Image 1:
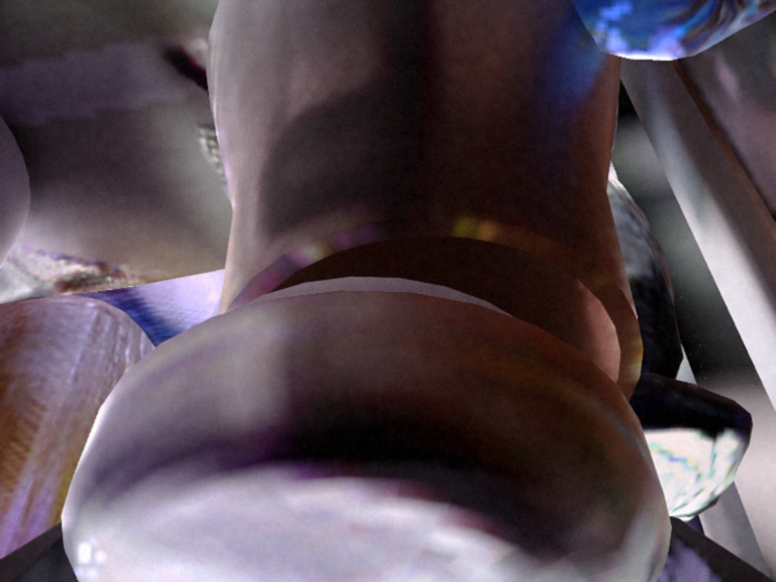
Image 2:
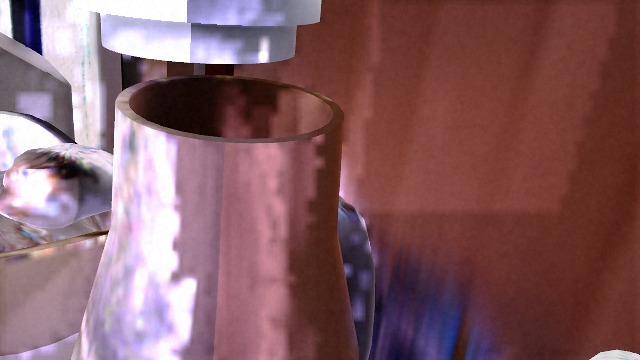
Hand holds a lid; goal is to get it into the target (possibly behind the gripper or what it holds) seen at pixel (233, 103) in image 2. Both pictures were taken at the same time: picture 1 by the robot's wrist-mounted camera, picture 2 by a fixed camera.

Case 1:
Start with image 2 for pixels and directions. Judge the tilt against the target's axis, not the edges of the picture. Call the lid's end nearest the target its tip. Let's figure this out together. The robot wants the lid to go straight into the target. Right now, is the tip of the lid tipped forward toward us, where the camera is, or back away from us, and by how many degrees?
Forward toward us, 4 degrees.
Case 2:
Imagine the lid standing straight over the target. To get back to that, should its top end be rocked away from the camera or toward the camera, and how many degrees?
Toward the camera, 4 degrees.
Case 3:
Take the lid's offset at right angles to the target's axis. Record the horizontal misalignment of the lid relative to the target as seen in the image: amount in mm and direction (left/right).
12.0 mm left
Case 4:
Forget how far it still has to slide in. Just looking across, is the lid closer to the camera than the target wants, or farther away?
farther away
